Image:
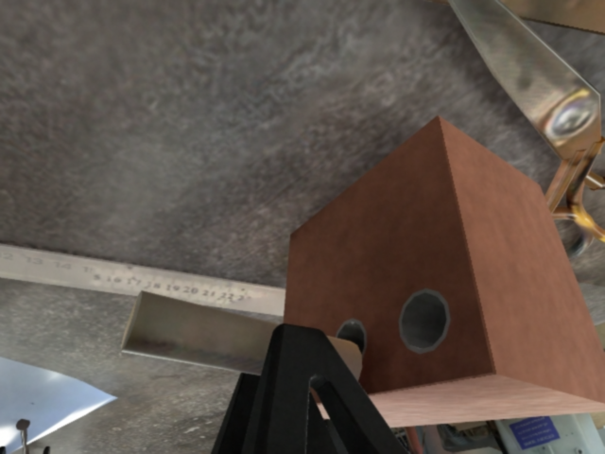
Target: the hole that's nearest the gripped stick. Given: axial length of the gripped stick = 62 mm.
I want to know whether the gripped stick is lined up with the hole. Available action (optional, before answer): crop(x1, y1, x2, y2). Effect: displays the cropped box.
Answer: crop(210, 204, 460, 454)
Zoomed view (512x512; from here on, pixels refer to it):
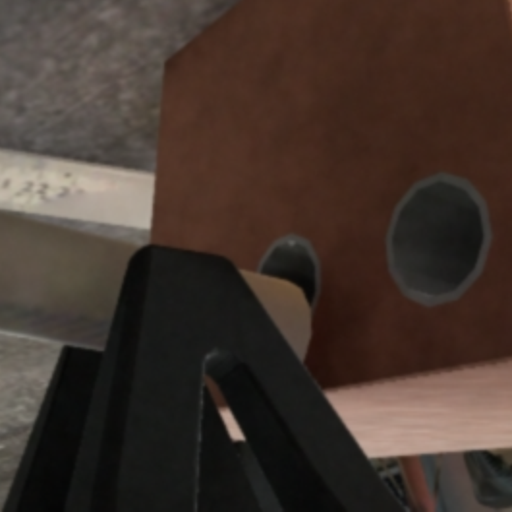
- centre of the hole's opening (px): (284, 288)
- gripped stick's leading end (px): (281, 330)
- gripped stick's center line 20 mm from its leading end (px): (163, 306)
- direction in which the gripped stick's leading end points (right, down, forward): [0.85, 0.32, 0.43]
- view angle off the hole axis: 52.5°
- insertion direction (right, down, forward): [0.84, 0.34, 0.43]
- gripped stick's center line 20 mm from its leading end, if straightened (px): (164, 303)
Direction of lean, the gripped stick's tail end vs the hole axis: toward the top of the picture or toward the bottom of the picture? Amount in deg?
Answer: 0.9° down
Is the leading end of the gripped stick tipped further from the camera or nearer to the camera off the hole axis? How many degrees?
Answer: 0.7° nearer
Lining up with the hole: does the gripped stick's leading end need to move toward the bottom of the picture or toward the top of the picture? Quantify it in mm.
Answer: 5.9 mm up
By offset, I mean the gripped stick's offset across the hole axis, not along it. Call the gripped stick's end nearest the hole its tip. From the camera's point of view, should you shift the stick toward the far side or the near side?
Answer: The far side
